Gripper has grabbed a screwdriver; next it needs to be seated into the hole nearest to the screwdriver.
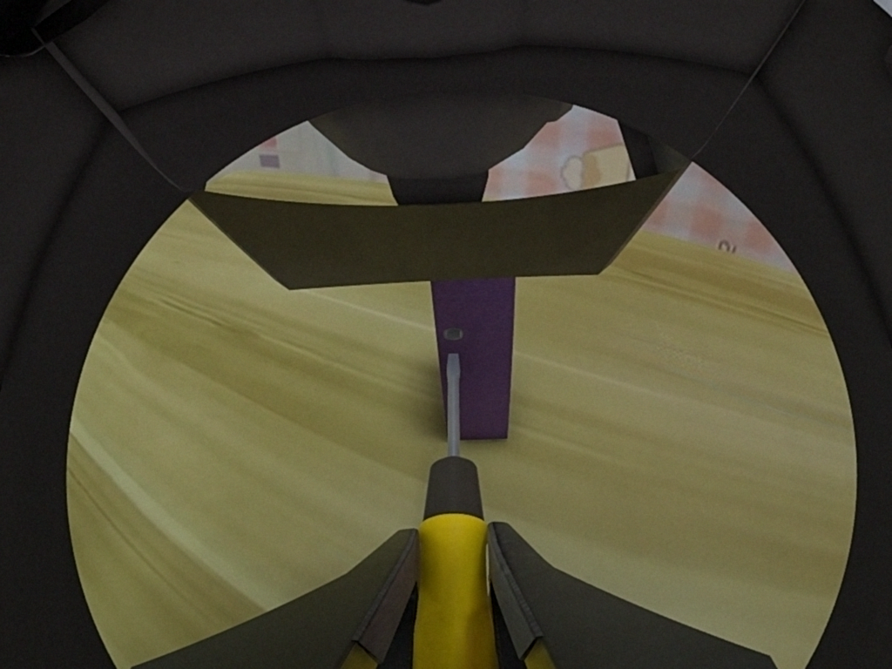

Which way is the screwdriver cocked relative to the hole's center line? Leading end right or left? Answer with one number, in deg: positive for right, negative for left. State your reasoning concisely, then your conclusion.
Leading end at (453, 354)
50 mm back along its center line: (453, 480)
If it were straight, that would be at (451, 483)
The difference has a component of 2.1 px right
At about 3.75 px/mm, that's 2.1 / 3.75 = 0.6 mm
Its rear end leans asin(0.6 / 50) = 1° that way, so its leading end points left
Answer: -1
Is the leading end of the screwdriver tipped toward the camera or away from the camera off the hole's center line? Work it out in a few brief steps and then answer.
Leading end at (453, 354)
50 mm back along its center line: (453, 480)
If it were straight, that would be at (451, 483)
The difference has a component of 2.7 px toward the camera
At about 1.82 px/mm, that's 2.7 / 1.82 = 1.5 mm
Its rear end leans asin(1.5 / 50) = 2° that way, so its leading end points away from the camera
Answer: away
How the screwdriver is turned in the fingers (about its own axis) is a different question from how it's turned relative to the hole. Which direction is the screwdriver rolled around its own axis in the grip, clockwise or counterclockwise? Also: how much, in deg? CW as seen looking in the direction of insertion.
0°
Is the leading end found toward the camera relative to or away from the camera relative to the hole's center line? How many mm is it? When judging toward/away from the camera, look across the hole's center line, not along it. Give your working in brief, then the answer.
Leading end at (453, 354), hole at (453, 334)
Gap along the axis ≈ 6.3 mm
Pushed straight in, it lands at (453, 341)
Its miss has a component of 7.7 px away from the camera
Scale that way ≈ 2.12 px/mm
Offset = 7.7 / 2.12 = 3.6 mm
Answer: away, 3.6 mm
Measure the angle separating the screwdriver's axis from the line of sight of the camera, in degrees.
42°
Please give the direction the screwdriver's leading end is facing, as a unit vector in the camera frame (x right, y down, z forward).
[0.01, -0.64, 0.77]
